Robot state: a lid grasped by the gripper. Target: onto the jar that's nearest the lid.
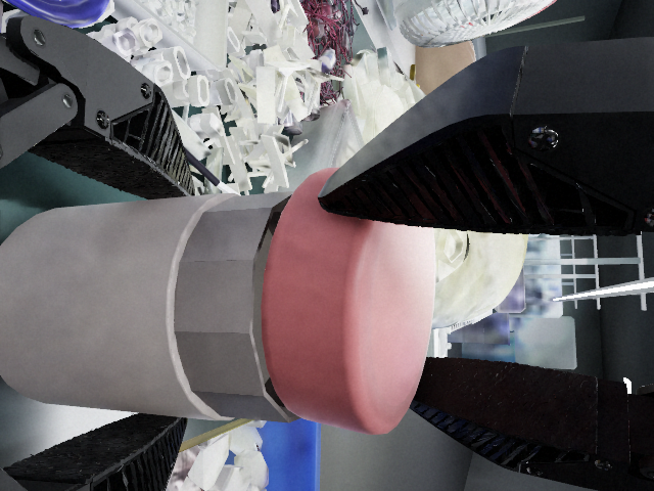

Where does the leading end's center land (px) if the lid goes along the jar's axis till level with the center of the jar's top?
(309, 291)
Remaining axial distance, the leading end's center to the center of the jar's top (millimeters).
6.5 mm
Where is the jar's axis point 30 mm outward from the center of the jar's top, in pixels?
(397, 304)
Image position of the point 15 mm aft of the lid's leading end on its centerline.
(370, 295)
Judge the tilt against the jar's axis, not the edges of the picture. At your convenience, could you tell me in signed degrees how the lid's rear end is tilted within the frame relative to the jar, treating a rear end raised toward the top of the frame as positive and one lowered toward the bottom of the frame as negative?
-5°
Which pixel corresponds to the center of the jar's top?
(305, 303)
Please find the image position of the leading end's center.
(327, 291)
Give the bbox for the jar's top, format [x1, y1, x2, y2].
[250, 192, 341, 420]
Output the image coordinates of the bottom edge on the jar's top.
(304, 419)
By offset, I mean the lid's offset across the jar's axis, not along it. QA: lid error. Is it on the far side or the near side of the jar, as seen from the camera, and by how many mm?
Far side, 3.0 mm
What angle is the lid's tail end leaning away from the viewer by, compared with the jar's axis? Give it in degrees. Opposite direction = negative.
-5
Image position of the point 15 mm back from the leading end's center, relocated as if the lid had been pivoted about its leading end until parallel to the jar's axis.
(372, 291)
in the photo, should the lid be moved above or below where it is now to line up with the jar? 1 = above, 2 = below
2
